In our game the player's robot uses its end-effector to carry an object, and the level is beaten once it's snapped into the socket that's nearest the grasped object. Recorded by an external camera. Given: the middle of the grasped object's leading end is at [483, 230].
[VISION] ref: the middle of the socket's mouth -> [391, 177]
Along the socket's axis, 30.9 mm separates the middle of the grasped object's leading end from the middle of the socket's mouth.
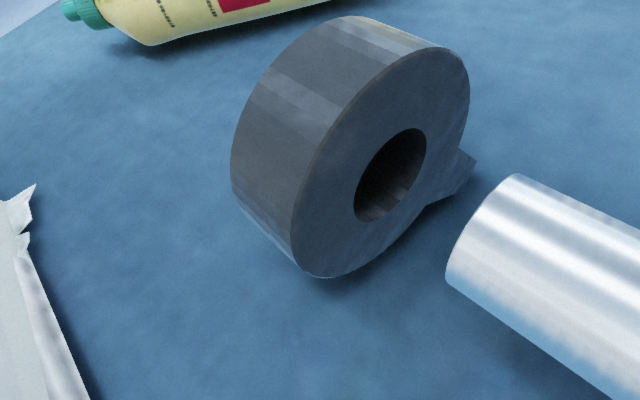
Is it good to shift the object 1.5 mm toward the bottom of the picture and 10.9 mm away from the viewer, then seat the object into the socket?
No. Swing the object's rear end 2° toward the bottom of the picture, pivoting on its leading end. Then make that move, and slide it straight in.
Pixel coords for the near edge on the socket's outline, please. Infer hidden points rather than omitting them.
[368, 163]
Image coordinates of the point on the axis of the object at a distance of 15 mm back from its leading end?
[552, 270]
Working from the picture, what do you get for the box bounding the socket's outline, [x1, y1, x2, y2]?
[353, 128, 426, 222]
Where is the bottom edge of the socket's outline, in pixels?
[361, 221]
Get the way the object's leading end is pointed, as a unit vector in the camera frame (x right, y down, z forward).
[-0.67, -0.48, 0.56]
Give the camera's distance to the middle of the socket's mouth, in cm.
11.6 cm
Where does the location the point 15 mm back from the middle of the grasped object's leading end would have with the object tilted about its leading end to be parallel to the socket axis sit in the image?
[550, 272]
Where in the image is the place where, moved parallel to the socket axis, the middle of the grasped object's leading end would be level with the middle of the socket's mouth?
[378, 162]
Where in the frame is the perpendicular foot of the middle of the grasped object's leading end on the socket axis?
[488, 240]
